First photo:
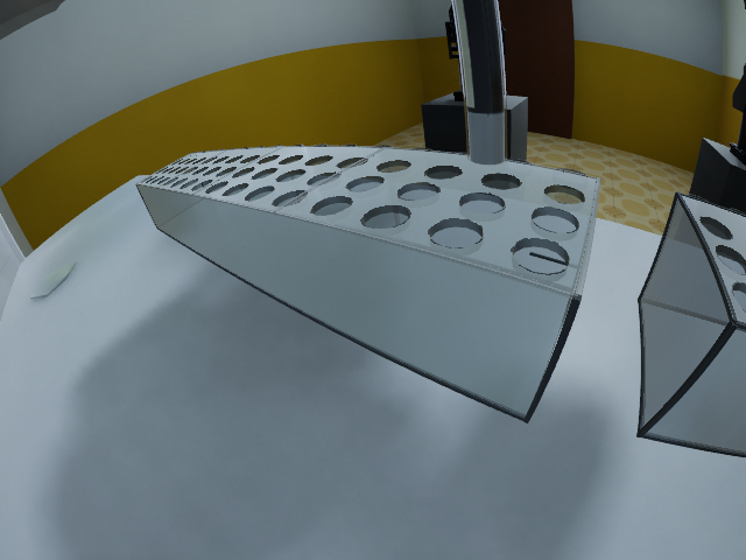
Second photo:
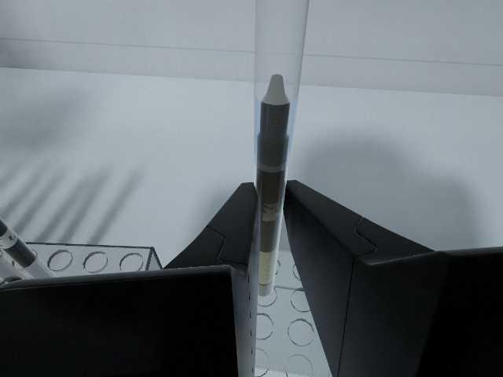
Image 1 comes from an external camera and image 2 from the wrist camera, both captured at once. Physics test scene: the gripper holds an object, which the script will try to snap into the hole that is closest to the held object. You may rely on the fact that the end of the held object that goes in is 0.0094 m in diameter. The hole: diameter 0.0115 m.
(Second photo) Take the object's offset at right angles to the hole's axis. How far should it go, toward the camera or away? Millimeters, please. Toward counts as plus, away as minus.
-1.6 mm

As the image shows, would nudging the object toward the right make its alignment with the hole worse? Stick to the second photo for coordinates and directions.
No

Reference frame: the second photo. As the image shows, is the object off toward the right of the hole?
No

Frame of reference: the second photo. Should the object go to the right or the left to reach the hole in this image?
The right
